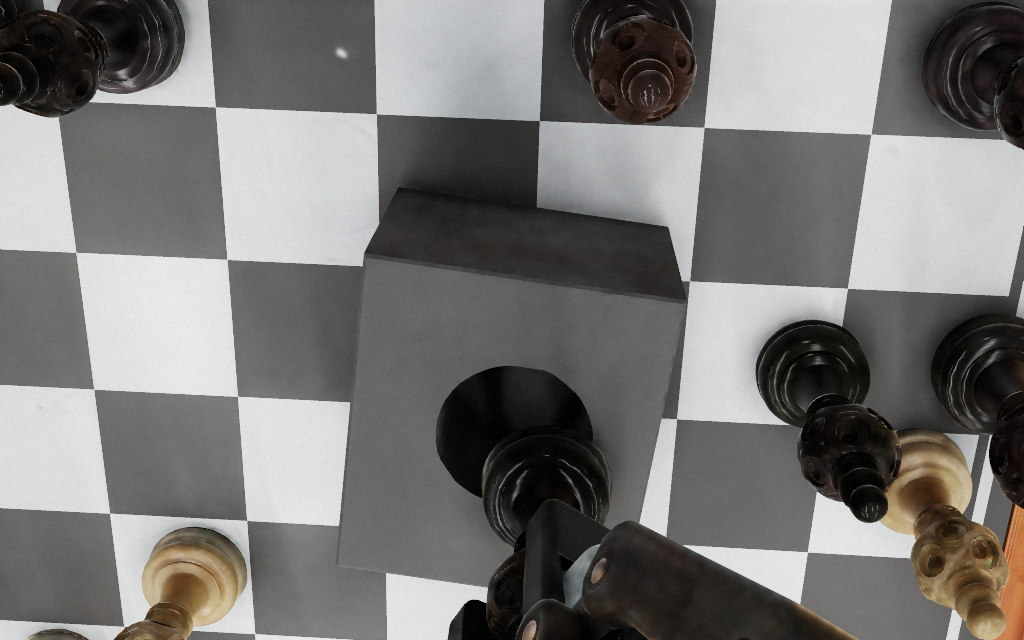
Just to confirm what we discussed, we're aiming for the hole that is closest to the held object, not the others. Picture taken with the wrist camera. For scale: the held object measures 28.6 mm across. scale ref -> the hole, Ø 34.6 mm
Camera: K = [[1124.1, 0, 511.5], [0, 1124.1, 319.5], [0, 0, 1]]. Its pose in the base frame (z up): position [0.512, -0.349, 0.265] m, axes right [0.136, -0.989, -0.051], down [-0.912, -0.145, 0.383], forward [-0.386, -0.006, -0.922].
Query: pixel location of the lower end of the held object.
(547, 481)
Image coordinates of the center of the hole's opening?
(514, 437)
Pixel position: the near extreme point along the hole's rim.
(519, 365)
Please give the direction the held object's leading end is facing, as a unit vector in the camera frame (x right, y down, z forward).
[0.06, -0.38, 0.92]
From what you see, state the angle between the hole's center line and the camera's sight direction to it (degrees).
29
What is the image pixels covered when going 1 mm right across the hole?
4.6
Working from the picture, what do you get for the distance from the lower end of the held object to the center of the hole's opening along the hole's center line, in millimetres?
3.7
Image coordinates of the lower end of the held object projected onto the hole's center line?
(513, 445)
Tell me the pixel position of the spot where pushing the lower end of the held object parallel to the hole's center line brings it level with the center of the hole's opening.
(547, 473)
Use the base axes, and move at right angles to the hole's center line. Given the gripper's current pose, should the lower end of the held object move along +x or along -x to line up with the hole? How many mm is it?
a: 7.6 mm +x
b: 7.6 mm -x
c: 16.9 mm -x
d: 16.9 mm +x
a
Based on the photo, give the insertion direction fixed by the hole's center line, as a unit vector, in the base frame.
[0.00, 0.00, -1.00]
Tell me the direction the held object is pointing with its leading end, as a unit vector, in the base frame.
[0.00, -0.01, -1.00]
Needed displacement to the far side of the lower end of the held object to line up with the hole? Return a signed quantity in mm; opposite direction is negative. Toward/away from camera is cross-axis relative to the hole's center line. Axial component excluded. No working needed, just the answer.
-8.3
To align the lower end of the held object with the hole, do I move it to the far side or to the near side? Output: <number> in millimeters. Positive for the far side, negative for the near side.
-8.3
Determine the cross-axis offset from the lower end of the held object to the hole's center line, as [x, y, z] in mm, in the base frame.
[7.6, 8.5, 0.0]
